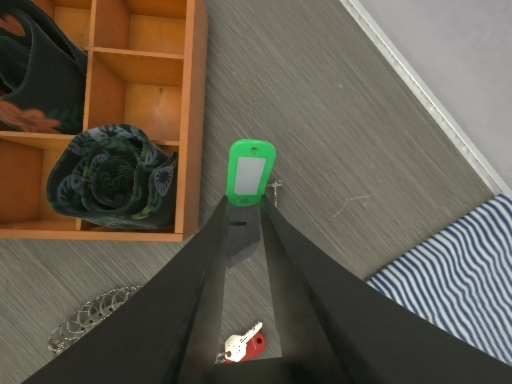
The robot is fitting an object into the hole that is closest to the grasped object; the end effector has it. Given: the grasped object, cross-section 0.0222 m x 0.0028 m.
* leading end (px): [242, 205]
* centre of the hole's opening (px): [232, 223]
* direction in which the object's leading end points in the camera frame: [-0.17, 0.63, 0.76]
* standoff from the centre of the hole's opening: 0.026 m
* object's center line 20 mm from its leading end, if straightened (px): [246, 185]
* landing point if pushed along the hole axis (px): [239, 223]
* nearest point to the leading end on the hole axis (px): [234, 204]
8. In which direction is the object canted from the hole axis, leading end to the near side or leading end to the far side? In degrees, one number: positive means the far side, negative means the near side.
-2
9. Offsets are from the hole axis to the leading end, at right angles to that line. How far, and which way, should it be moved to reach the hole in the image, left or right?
5 mm left
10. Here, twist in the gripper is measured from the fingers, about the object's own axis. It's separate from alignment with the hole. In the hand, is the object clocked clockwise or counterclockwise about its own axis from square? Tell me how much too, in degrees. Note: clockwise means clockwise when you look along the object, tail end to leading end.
2° counterclockwise
